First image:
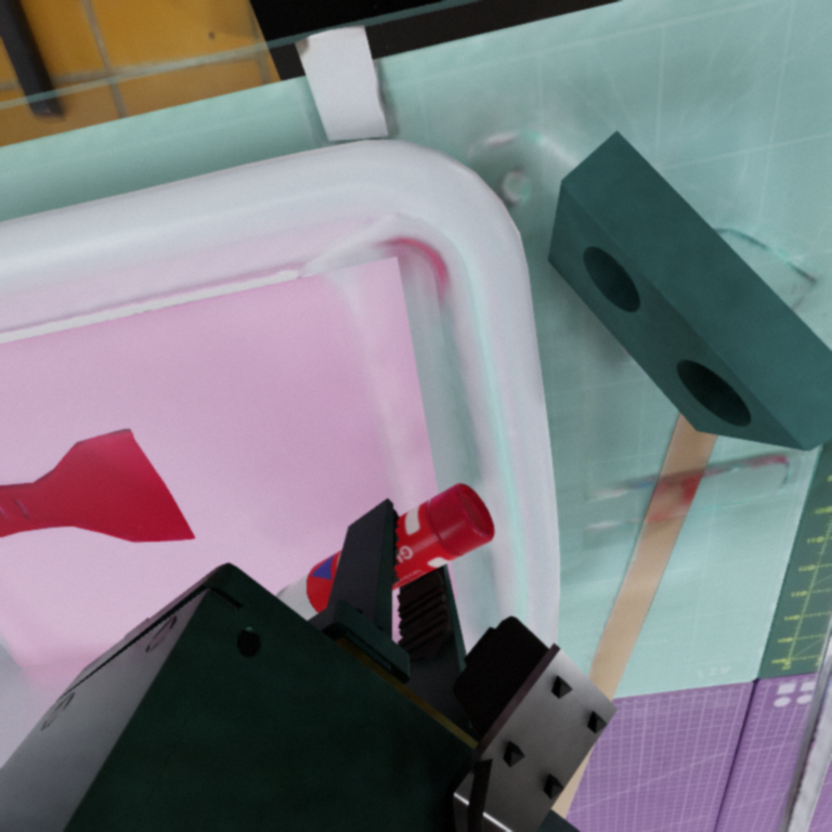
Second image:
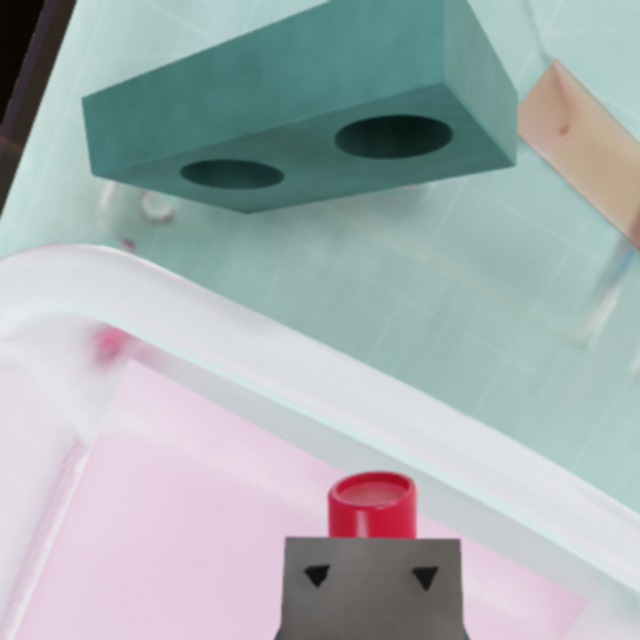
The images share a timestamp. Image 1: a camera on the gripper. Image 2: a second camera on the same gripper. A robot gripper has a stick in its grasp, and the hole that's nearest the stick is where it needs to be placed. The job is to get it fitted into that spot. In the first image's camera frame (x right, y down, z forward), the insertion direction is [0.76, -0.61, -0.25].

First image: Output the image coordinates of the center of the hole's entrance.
(710, 392)
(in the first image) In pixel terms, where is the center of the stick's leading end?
(476, 509)
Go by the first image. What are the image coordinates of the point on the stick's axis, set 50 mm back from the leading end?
(390, 562)
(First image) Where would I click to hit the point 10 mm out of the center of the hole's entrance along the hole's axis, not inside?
(683, 410)
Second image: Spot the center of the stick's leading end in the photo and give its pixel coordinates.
(372, 486)
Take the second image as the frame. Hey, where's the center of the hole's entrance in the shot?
(393, 139)
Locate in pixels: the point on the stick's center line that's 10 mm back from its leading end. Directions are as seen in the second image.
(374, 516)
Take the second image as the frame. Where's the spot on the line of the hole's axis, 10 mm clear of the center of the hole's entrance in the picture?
(394, 182)
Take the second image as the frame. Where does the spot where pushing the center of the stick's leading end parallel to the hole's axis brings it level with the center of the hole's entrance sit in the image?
(359, 152)
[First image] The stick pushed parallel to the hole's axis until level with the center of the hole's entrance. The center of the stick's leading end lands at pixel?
(683, 368)
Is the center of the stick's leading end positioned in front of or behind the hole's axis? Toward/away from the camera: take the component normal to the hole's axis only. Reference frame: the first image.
behind
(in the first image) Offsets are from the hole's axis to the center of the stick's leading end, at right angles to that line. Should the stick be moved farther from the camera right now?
No
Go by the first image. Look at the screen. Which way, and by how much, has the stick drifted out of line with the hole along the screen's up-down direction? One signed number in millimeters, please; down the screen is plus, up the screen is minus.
-11.9 mm
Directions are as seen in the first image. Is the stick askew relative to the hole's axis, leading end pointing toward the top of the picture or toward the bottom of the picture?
down
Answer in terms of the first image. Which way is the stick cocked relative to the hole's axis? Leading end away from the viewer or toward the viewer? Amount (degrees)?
toward, 4 deg
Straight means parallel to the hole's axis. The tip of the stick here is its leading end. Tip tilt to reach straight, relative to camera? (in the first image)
4° away from the camera.
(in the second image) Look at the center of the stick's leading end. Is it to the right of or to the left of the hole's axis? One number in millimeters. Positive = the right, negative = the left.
-8.9
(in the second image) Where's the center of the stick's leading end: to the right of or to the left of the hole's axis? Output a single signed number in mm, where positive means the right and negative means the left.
-8.9
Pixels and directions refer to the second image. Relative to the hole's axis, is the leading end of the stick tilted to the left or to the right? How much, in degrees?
0 deg
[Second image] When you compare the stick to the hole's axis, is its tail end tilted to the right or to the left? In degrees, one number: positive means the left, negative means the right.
0
